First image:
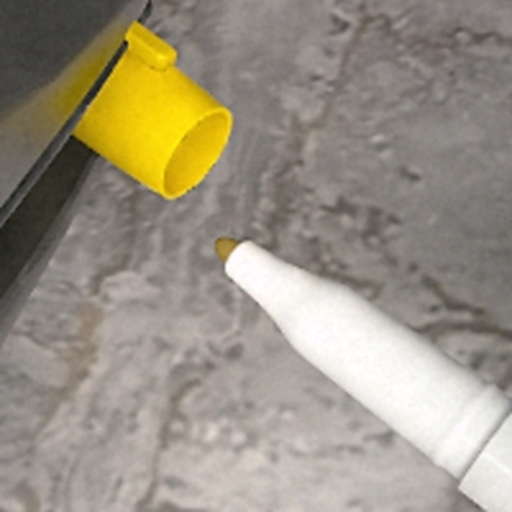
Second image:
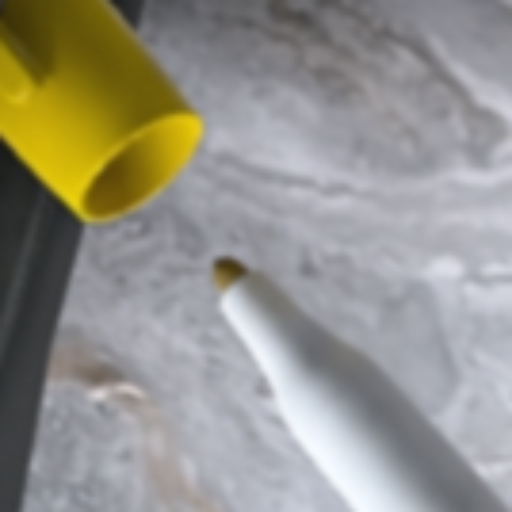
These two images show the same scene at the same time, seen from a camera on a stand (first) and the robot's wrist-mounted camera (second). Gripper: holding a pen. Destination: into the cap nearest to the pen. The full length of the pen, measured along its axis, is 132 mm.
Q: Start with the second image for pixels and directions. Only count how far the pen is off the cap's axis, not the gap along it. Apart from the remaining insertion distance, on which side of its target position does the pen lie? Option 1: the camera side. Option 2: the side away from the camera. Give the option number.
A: 2
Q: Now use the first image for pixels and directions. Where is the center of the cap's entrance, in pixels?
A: (197, 154)
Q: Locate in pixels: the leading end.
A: (216, 240)
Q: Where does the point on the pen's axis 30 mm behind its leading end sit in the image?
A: (468, 426)
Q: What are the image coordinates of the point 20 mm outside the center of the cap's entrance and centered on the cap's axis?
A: (356, 269)
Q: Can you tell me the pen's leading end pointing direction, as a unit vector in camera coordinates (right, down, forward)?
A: [-0.74, -0.55, 0.38]
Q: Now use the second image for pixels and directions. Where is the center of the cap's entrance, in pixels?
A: (141, 167)
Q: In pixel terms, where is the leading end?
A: (217, 260)
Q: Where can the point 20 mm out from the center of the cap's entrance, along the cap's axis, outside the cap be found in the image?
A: (324, 376)
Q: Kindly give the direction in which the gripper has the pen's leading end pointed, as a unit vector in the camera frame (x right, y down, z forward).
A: [-0.65, -0.74, 0.17]
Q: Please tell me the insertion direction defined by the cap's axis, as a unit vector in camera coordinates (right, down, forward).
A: [-0.66, -0.74, 0.16]
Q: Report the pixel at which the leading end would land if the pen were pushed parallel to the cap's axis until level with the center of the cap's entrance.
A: (160, 195)
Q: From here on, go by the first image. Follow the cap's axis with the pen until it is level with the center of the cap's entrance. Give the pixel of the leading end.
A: (168, 204)
